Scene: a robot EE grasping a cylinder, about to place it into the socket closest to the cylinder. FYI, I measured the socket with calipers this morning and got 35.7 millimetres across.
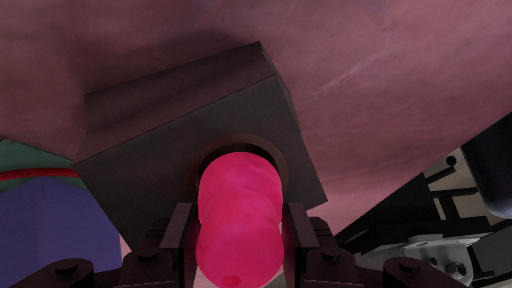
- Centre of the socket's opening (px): (238,180)
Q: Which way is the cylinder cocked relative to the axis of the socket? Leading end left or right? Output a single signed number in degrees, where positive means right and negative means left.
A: +6.5
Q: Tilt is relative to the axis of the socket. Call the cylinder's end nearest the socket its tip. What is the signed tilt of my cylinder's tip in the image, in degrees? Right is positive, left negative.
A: 6.5°
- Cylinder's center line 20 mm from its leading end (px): (240,213)
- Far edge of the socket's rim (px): (245,215)
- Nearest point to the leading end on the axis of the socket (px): (240,190)
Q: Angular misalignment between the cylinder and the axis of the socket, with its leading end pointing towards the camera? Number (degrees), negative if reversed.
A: -1.5
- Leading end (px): (240,186)
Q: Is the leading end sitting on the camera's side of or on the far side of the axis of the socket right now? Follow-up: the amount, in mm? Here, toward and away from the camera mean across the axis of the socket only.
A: 1.7 mm to the camera's side
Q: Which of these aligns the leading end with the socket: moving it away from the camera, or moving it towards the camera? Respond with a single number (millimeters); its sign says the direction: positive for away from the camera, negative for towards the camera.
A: +1.7
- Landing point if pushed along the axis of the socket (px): (238,177)
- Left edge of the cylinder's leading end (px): (201,192)
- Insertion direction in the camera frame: [-0.14, -0.42, 0.90]
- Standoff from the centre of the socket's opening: 7.8 mm
